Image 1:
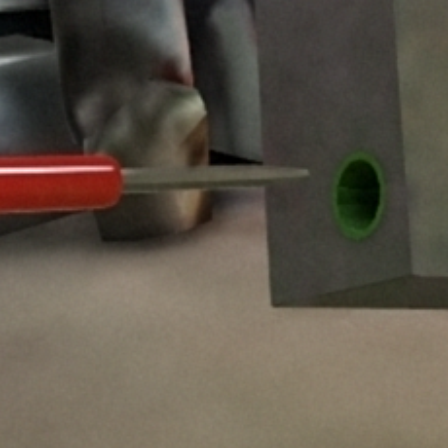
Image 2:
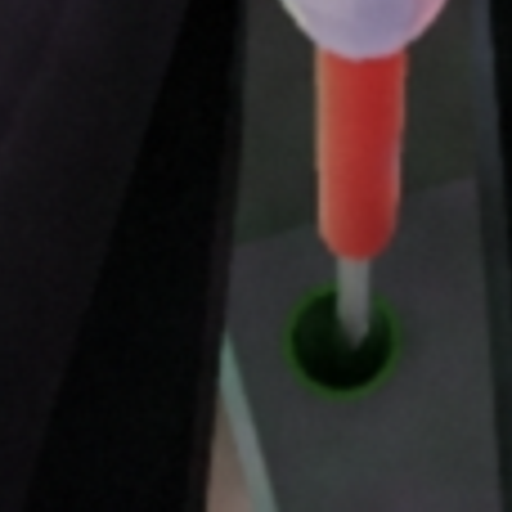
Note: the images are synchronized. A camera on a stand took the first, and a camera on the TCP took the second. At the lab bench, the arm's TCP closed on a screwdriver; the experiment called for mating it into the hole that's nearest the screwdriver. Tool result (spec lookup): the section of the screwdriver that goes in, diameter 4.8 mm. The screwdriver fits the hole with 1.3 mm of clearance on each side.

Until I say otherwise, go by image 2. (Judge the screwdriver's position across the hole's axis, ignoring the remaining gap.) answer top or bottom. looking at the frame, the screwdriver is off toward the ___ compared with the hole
bottom
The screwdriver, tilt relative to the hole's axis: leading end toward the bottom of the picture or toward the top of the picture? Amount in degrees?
Down, 5°
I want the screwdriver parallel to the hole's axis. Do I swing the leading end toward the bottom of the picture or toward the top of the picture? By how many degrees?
Up, 5°
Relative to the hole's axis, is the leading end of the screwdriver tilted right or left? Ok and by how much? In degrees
Right, 1°
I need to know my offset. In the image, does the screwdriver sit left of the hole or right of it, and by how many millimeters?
Right of it, 0.8 mm
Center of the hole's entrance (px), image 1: [358, 195]
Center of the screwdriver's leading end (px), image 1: [306, 174]
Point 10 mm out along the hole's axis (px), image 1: [275, 190]
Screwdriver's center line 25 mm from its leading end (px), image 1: [81, 182]
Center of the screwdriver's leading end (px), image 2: [354, 342]
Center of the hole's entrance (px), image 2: [342, 340]
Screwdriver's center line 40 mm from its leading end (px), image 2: [360, 108]
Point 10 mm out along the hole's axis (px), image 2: [345, 303]
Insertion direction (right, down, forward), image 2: [-0.07, 0.45, 0.89]
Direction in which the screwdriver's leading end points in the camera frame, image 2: [-0.05, 0.52, 0.85]
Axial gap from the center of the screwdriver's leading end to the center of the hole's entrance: 6.1 mm
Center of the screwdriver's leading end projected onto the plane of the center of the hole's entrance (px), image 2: [352, 363]
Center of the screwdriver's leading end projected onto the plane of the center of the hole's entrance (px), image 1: [355, 177]
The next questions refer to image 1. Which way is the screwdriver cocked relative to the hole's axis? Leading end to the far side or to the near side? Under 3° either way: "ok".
ok
